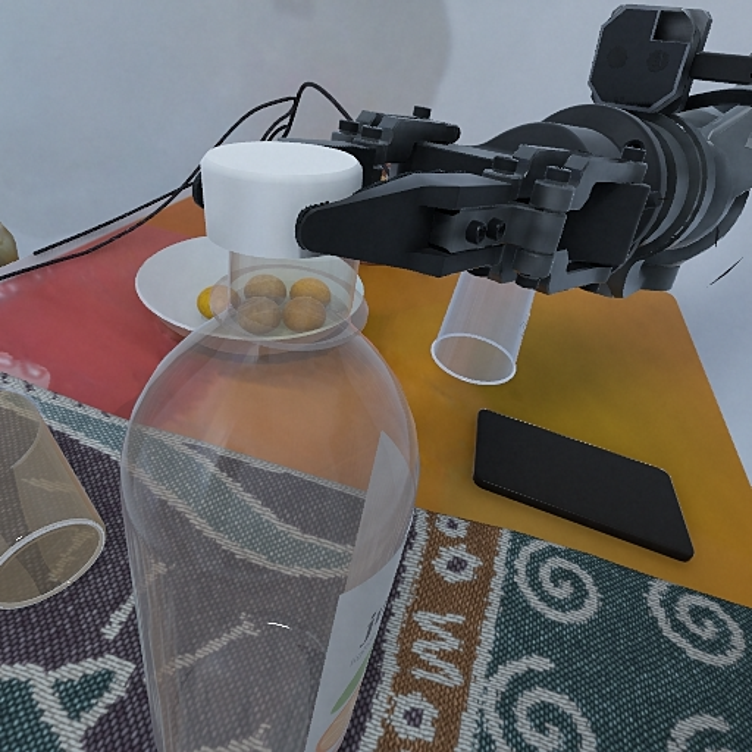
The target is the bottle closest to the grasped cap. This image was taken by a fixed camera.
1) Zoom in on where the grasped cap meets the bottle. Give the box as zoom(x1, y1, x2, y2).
zoom(80, 110, 450, 480)
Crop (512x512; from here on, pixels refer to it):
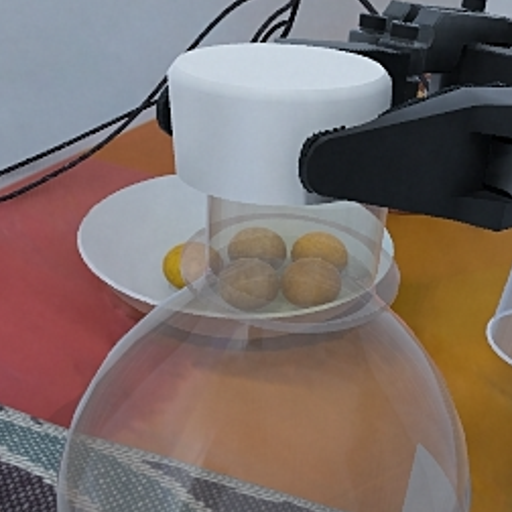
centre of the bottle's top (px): (293, 257)
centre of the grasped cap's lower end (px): (283, 167)
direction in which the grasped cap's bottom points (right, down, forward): [-0.07, 0.85, 0.53]
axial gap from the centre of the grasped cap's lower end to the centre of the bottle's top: 16.5 mm
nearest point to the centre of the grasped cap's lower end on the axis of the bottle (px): (301, 166)
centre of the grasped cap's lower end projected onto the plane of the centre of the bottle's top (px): (276, 260)
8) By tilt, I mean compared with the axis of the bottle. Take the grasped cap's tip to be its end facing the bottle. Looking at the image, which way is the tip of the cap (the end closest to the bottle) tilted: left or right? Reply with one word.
right
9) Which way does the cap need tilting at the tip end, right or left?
Left
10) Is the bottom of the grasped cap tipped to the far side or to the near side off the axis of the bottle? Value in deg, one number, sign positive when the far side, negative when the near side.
-5
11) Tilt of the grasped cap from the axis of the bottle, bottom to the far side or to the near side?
near side
